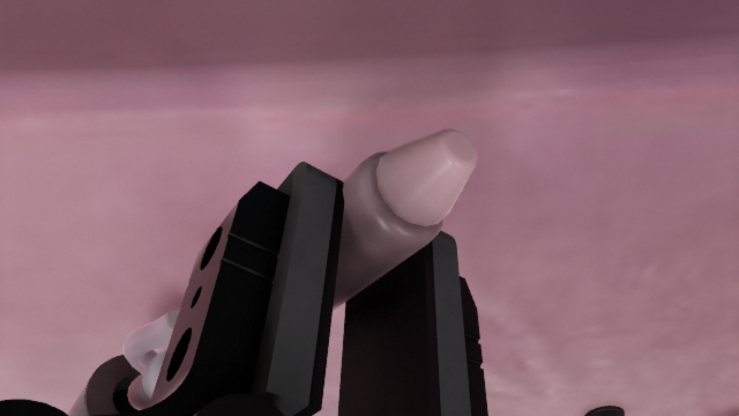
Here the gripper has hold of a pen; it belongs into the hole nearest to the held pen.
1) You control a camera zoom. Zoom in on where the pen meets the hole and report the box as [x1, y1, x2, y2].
[100, 296, 220, 416]
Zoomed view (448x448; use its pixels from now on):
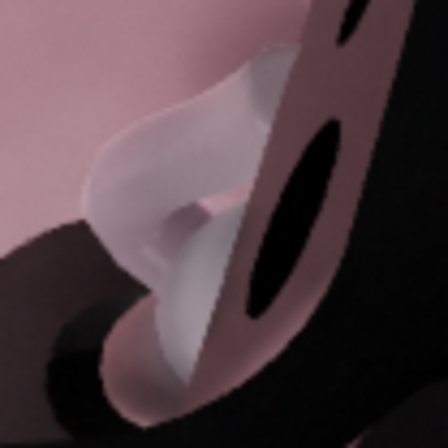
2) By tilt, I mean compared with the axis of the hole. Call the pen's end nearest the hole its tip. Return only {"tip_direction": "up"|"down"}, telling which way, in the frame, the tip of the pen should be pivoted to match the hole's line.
{"tip_direction": "down"}
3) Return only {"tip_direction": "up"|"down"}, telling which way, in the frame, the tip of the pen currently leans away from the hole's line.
{"tip_direction": "up"}
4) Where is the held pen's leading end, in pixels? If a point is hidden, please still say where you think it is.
[164, 367]
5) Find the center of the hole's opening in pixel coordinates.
[139, 378]
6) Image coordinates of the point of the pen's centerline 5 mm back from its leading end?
[181, 353]
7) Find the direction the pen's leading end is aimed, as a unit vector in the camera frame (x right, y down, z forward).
[-0.55, 0.43, 0.72]
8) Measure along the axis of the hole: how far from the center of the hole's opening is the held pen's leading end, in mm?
3 mm
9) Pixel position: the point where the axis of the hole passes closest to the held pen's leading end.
[152, 361]
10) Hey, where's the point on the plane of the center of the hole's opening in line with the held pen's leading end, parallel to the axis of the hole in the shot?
[150, 384]
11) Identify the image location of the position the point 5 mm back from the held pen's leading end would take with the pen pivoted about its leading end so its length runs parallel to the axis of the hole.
[185, 340]
